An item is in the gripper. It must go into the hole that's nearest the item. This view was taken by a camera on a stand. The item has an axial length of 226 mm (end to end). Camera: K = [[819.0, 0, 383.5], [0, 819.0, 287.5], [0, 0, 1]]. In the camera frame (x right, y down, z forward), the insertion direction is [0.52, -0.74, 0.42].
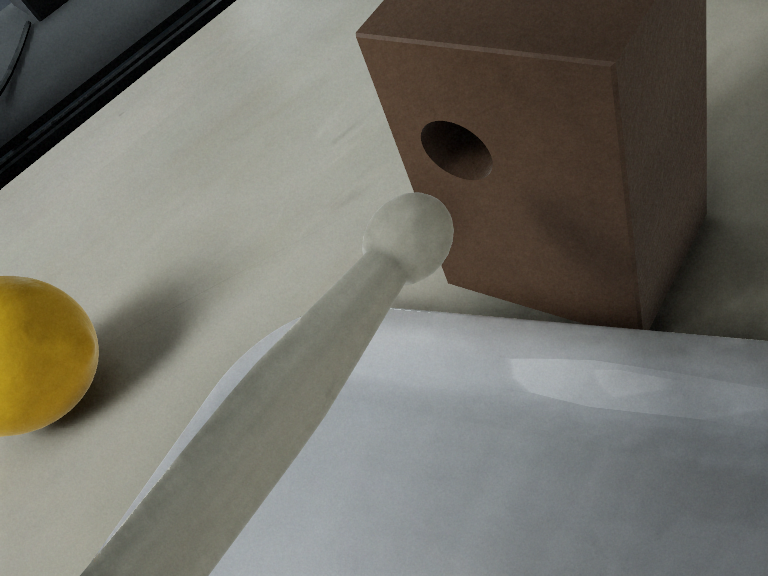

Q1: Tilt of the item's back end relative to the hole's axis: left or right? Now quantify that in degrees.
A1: Left, 2.4°

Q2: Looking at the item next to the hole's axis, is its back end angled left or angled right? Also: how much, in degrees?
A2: Left, 2.4°

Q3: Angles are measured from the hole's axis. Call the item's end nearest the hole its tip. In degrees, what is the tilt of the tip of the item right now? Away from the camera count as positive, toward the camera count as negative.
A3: +2.2°

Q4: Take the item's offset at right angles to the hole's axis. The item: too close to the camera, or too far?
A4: Too close

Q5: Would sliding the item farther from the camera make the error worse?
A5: No

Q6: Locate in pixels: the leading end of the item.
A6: (435, 204)

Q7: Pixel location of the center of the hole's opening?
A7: (456, 151)

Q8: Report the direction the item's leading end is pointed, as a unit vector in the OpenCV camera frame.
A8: [0.54, -0.71, 0.46]

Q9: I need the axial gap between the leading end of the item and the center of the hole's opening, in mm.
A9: 15 mm

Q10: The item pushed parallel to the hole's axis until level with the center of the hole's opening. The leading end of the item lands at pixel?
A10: (473, 149)
